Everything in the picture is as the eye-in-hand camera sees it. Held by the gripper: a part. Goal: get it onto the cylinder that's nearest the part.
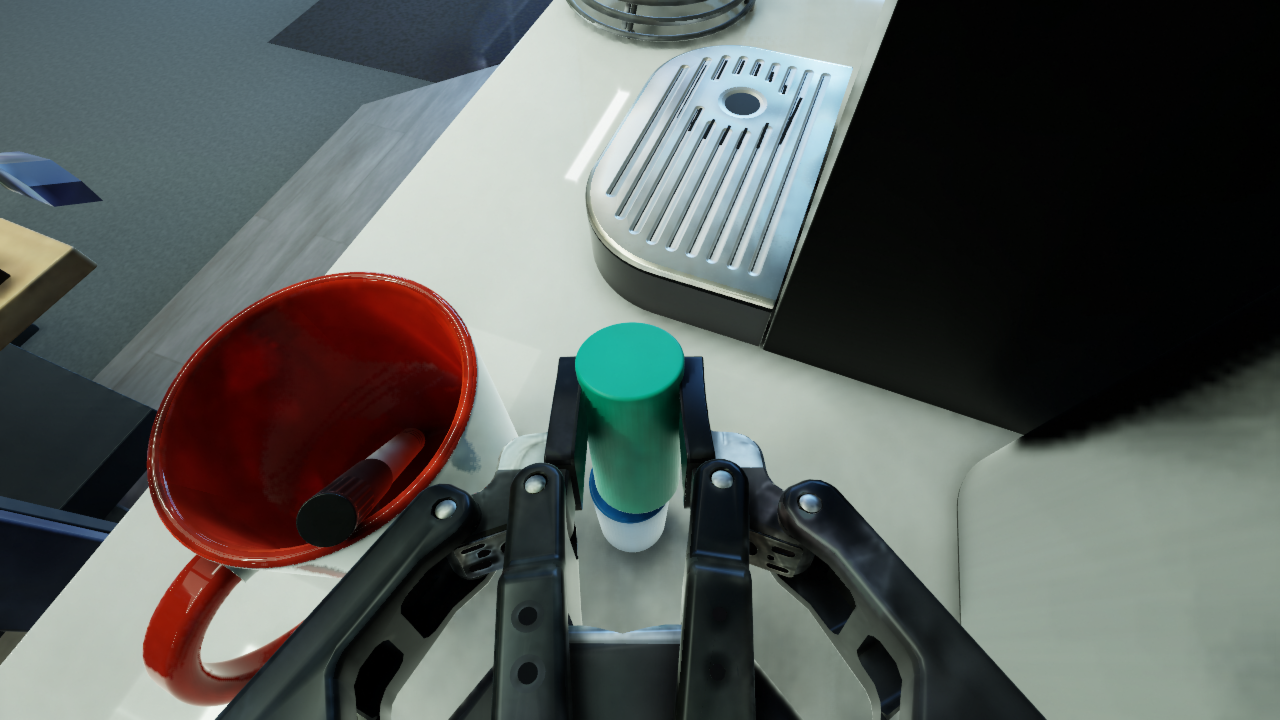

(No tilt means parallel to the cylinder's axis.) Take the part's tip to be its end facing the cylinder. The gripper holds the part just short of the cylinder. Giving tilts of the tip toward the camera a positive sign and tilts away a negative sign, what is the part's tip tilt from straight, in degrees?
+15°
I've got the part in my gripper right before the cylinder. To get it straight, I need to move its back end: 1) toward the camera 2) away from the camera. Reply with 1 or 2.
1
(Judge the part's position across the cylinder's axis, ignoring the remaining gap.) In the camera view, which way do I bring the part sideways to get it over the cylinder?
To the left
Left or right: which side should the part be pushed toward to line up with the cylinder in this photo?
left
